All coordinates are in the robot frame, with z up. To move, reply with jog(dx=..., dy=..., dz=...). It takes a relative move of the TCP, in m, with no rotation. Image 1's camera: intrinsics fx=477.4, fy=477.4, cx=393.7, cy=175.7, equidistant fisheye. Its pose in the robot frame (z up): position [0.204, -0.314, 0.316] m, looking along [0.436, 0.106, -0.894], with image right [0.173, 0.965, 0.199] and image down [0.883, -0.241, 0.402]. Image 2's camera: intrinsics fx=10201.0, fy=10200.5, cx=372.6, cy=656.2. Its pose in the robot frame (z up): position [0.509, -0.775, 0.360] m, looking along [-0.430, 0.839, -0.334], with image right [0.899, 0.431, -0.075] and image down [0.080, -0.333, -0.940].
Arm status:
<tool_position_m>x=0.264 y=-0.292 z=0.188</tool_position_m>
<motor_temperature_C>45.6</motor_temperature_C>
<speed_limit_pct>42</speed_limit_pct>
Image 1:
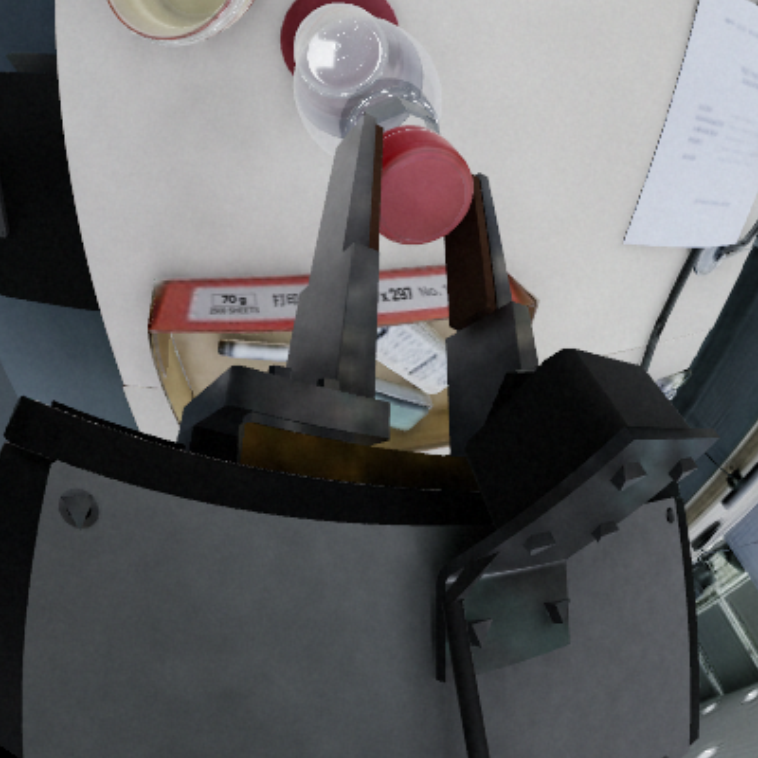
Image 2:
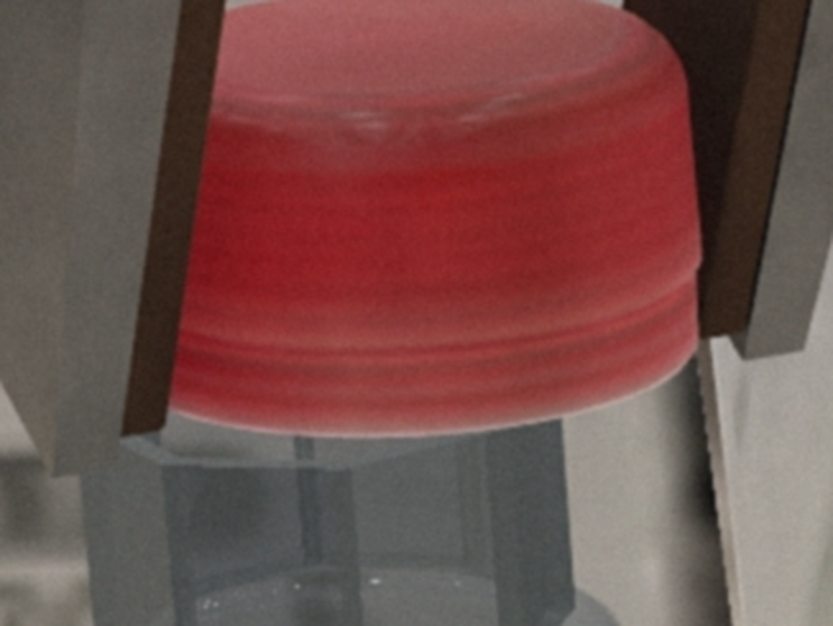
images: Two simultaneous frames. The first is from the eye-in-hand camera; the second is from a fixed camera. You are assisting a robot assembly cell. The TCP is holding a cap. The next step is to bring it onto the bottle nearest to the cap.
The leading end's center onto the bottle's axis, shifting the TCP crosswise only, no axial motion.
jog(dx=-0.007, dy=0.001, dz=0.000)

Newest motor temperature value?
45.6 C
